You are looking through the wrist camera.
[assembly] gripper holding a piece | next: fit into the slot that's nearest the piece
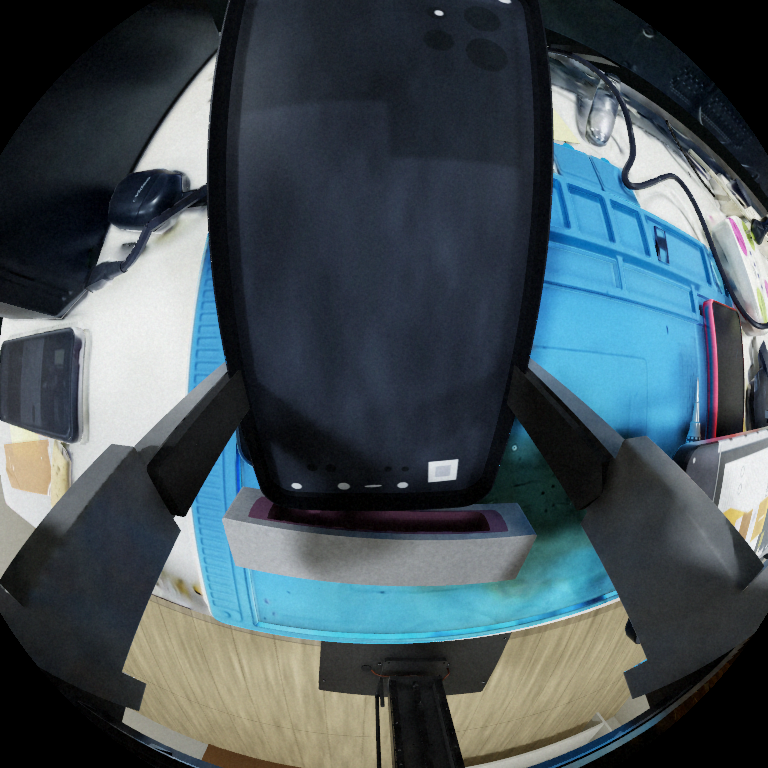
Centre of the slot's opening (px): (380, 520)
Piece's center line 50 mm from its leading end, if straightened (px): (390, 356)
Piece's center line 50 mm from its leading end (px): (378, 368)
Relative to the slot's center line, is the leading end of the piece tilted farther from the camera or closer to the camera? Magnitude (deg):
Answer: Farther, 12°
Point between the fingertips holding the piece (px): (377, 380)
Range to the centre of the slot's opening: 11.1 cm
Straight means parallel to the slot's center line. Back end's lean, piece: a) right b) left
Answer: b
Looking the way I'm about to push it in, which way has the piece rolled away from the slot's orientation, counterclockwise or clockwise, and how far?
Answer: Counterclockwise, 2°.
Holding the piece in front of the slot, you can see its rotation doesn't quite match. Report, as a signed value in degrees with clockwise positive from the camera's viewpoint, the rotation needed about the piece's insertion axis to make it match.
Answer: +2 degrees
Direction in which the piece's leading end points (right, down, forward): [-0.02, 0.88, 0.47]
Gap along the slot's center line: 7.3 mm
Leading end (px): (376, 503)
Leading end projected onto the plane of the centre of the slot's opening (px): (375, 519)
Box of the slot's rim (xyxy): [265, 499, 491, 530]
